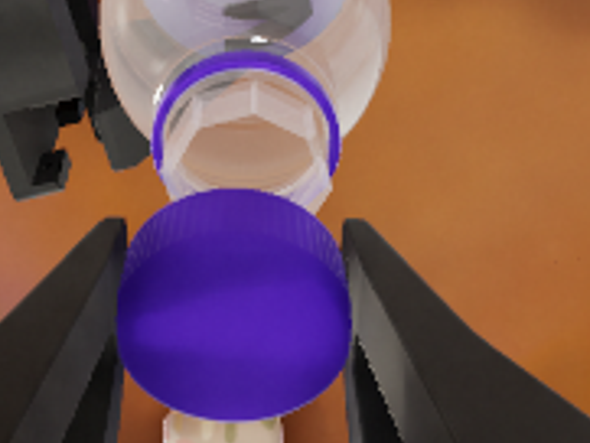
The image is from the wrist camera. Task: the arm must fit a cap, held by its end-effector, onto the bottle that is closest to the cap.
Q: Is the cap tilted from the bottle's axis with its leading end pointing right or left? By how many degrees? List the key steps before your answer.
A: Leading end at [233, 277]
10 mm back along its center line: [233, 333]
If it were straight, that would be at [232, 330]
The difference has a component of 0.7 px right
At about 8.12 px/mm, that's 0.7 / 8.12 = 0.1 mm
Its back end leans asin(0.1 / 10) = 1° that way, so its leading end points left
So: left, 1°
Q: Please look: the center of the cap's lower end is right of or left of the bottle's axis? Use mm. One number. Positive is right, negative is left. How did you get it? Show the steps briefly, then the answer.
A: Leading end at [233, 277], bottle at [246, 181]
Gap along the axis ≈ 11.1 mm
Pushed straight on, it lands at [234, 228]
Its miss has a component of 12.0 px left
Scale that way ≈ 6.92 px/mm
Offset = 12.0 / 6.92 = 1.7 mm
So: -1.7
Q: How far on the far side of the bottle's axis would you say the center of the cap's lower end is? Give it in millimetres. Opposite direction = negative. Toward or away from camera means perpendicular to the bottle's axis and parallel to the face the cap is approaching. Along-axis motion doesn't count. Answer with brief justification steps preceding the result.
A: Leading end at [233, 277], bottle at [246, 181]
Gap along the axis ≈ 11.1 mm
Pushed straight on, it lands at [234, 228]
Its miss has a component of 46.7 px away from the camera
Scale that way ≈ 5.85 px/mm
Offset = 46.7 / 5.85 = 8.0 mm
So: +8.0
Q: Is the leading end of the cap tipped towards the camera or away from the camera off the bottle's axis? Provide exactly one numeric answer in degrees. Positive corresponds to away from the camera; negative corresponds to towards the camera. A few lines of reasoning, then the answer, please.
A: If it were straight, the cap would be seen about 39° from end-on
It's seen about 41° from end-on
Its back end leans 41 - 39 = 2° away from the camera, so its leading end points towards the camera
So: -2
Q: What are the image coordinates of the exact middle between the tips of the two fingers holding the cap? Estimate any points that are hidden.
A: [234, 253]
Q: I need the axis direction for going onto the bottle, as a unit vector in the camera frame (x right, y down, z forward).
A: [0.03, -0.38, 0.93]
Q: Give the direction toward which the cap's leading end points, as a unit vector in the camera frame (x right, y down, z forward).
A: [0.02, -0.42, 0.91]
